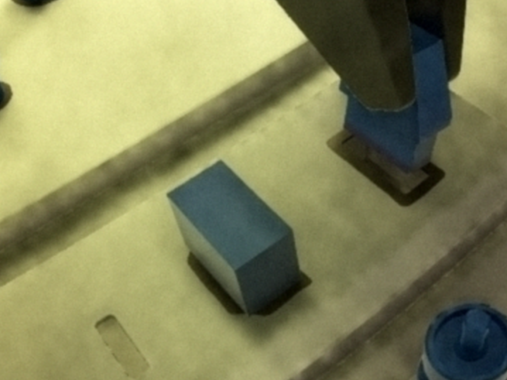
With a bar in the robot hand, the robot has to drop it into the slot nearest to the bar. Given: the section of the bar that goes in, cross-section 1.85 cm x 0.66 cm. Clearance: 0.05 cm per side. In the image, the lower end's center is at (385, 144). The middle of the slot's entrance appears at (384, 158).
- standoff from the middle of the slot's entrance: 4 mm
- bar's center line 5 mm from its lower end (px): (389, 125)
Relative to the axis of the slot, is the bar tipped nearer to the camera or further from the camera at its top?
further
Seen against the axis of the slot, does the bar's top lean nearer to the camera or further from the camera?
further
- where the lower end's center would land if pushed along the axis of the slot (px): (386, 156)
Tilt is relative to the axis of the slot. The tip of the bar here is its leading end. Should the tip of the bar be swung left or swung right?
It should be swung right.
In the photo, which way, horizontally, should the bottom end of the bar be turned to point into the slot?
Right
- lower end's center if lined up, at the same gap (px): (384, 146)
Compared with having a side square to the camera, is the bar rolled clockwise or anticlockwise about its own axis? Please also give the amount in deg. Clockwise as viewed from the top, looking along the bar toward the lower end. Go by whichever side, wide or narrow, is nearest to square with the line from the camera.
clockwise, 35.6°
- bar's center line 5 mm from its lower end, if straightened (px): (385, 128)
